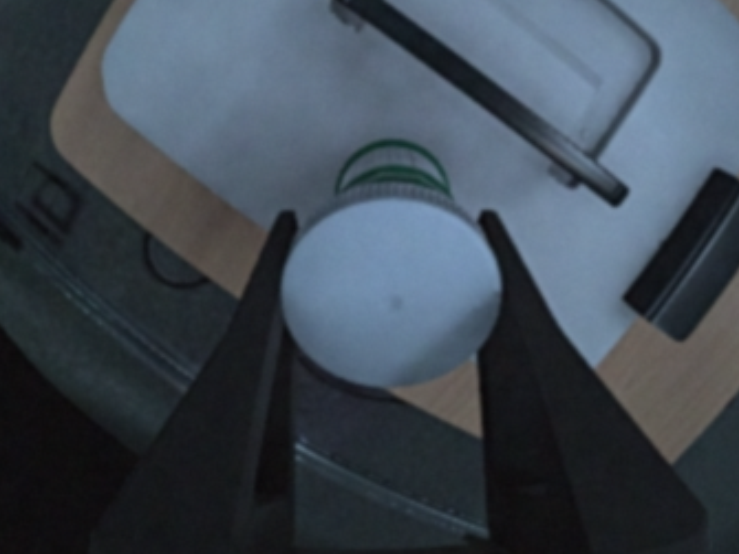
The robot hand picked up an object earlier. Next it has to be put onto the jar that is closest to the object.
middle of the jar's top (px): (395, 244)
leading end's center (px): (390, 280)
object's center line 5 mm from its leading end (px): (390, 292)
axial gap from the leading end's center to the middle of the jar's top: 28.2 mm
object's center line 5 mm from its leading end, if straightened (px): (390, 291)
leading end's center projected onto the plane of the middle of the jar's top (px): (388, 234)

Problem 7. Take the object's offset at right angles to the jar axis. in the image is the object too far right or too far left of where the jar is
too far left

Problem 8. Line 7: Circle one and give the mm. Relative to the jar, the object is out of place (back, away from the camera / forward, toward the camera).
Forward, toward the camera, 2.6 mm

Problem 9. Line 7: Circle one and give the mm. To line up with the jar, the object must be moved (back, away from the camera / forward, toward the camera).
Back, away from the camera, 2.6 mm

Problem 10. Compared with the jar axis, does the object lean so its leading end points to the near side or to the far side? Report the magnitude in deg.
3.3 degrees to the near side

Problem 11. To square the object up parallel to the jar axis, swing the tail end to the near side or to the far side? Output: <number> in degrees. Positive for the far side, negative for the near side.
-3.3

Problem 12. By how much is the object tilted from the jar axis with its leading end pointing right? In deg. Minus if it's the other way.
-0.6
